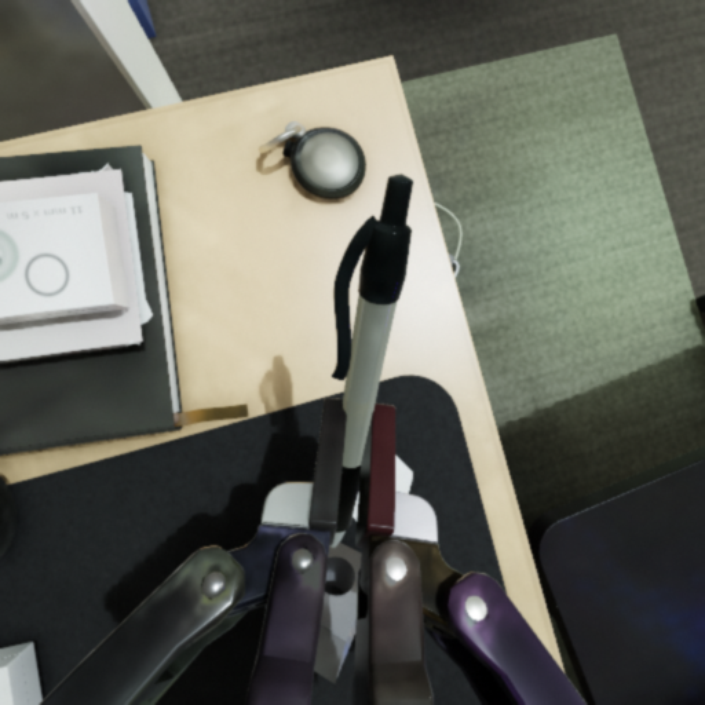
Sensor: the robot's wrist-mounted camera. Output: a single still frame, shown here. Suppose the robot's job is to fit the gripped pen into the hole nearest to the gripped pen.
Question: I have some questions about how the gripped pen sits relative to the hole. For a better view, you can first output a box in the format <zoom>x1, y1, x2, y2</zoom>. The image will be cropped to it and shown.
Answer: <zoom>220, 430, 420, 630</zoom>
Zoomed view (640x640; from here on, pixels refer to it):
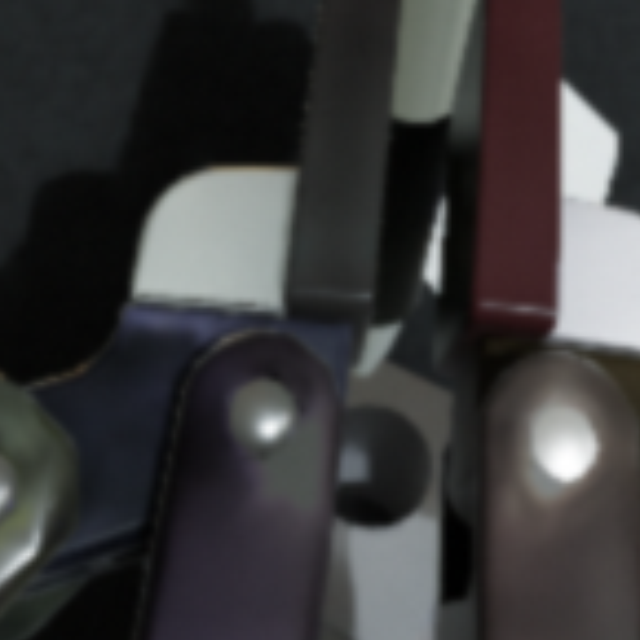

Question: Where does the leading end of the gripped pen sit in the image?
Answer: [361, 361]

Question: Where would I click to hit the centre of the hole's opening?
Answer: [371, 464]

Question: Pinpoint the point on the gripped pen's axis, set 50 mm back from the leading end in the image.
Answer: [407, 116]

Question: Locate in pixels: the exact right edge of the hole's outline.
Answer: [432, 478]

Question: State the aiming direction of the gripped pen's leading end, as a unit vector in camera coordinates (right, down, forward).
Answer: [-0.13, 0.81, 0.57]

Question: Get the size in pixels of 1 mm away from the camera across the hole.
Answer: 7.3

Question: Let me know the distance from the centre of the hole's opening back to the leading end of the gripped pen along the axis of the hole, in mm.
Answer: 16.2 mm

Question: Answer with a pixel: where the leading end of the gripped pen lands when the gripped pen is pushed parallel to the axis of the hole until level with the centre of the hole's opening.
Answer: [347, 434]

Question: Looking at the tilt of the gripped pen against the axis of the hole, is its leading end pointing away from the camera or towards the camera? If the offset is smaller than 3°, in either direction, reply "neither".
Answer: Away

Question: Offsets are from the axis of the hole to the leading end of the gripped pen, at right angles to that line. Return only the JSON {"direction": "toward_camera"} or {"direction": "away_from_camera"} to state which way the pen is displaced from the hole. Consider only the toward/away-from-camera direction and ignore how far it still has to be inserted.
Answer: {"direction": "away_from_camera"}

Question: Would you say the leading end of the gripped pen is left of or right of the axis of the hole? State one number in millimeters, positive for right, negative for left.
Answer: -3.9

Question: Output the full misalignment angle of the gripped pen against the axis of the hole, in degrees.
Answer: 5°
